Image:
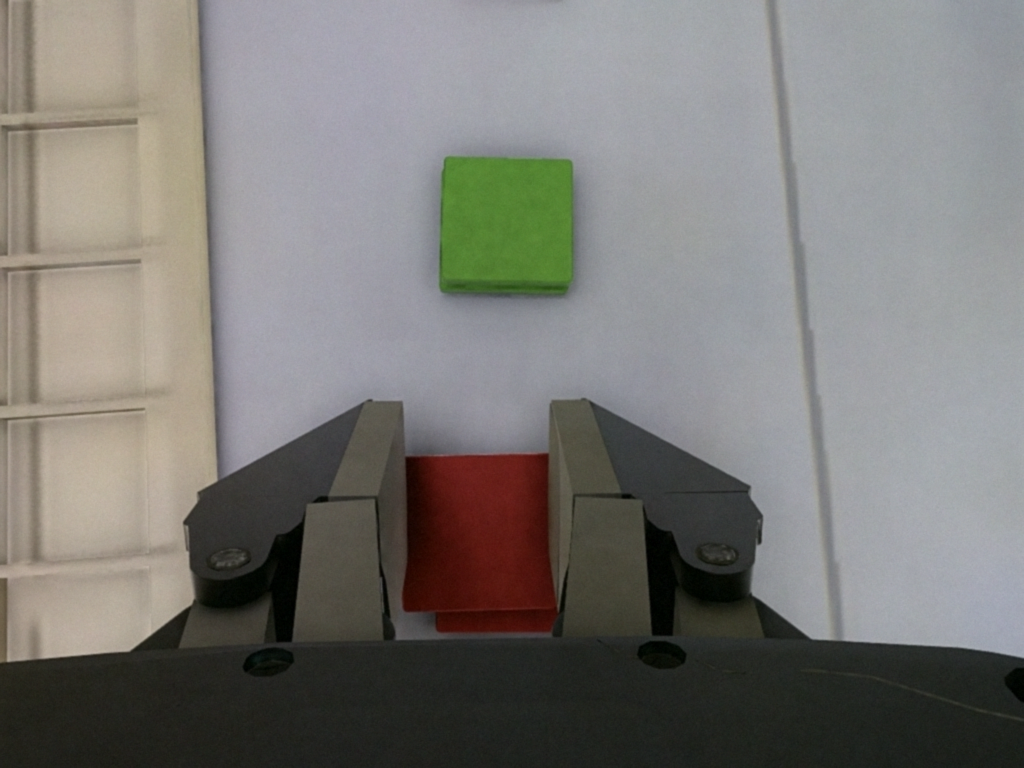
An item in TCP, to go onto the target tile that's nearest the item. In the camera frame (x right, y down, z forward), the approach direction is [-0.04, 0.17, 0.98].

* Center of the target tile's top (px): [505, 562]
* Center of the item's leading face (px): [478, 530]
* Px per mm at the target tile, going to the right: 5.3
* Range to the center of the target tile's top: 17.2 cm
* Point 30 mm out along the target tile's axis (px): [511, 566]
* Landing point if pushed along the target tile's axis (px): [478, 531]

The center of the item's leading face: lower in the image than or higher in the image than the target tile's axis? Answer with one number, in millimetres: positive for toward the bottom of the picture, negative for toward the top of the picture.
-5.6

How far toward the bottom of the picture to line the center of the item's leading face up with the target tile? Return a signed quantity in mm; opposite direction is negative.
5.6

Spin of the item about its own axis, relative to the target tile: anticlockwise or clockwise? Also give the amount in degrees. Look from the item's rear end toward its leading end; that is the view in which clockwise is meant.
2° anticlockwise

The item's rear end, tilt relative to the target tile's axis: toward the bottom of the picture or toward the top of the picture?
Down

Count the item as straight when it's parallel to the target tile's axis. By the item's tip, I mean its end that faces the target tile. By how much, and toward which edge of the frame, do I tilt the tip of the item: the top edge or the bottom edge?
7° toward the bottom edge
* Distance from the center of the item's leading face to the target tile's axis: 7.5 mm
